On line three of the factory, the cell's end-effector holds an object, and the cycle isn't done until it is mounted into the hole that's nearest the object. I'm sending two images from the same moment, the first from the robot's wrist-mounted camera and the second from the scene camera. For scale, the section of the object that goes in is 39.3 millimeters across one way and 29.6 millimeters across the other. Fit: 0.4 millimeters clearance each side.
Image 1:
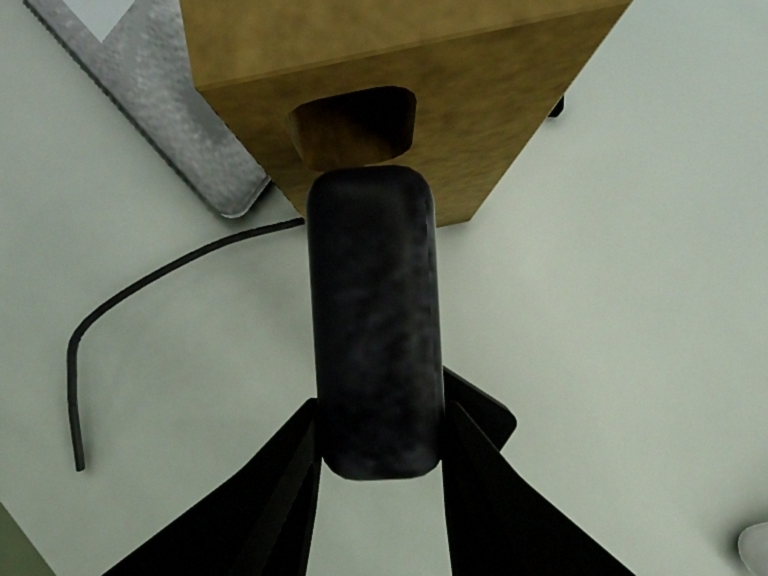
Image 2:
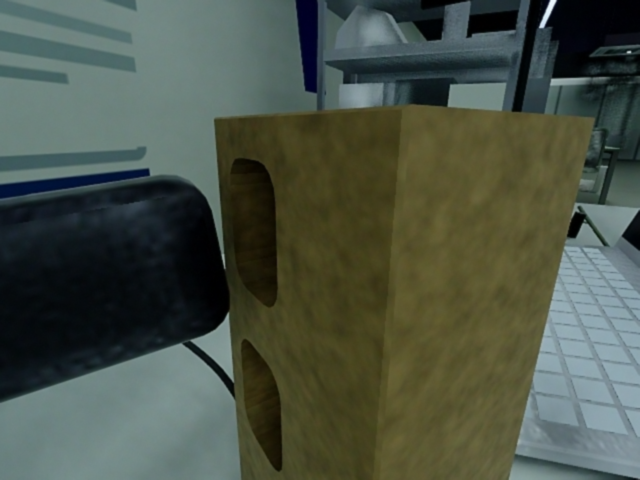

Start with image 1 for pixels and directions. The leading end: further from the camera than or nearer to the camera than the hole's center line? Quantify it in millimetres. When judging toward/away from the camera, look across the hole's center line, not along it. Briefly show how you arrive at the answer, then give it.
Image 1: leading end at (370, 177), hole at (355, 136)
Image 2: leading end at (217, 245), hole at (251, 232)
Let g be the gap along the axis, d the offset away from image 1's camera, and s the offset to the right in image 1
s ≈ 1.6 mm
In image 1 it looks 10.2 mm out along the axis: 0.91 g + 0.42 d = 10.2
In image 2 it looks 2.2 mm across the axis (down is positive): 0.96 d + 0.29 s = 2.2
Solving: g = 10.4 mm, d = 1.8 mm
Final answer: Further, 1.8 mm

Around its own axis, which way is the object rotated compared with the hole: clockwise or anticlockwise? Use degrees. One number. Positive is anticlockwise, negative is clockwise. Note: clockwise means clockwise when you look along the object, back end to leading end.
1

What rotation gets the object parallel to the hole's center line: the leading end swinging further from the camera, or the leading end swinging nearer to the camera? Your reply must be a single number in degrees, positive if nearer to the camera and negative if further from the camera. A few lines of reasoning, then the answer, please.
If it were straight, the object would be seen about 70° from end-on
It's seen about 78° from end-on
Its back end leans 78 - 70 = 8° further from the camera, so its leading end points nearer to the camera
Final answer: -8

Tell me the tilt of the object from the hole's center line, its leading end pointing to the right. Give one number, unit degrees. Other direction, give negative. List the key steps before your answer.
Leading end at (370, 177)
50 mm back along its center line: (380, 373)
If it were straight, that would be at (410, 373)
The difference has a component of 30.3 px to the left
At about 4.0 px/mm, that's 30.3 / 4.0 = 7.6 mm
Its back end leans asin(7.6 / 50) = 9° that way, so its leading end points to the right
Final answer: 9
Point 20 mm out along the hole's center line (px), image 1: (370, 213)
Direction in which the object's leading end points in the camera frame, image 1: [-0.05, -1.00, -0.04]
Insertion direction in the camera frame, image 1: [-0.20, -0.98, 0.09]
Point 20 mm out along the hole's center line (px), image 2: (176, 243)
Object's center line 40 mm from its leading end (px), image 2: (33, 290)
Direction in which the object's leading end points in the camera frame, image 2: [0.90, -0.24, 0.37]
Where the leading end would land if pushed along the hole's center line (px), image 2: (254, 239)
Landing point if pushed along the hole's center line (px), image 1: (361, 138)

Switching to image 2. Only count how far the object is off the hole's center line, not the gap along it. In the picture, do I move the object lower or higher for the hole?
Move it higher in the picture.

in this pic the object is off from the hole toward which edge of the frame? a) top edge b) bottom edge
b
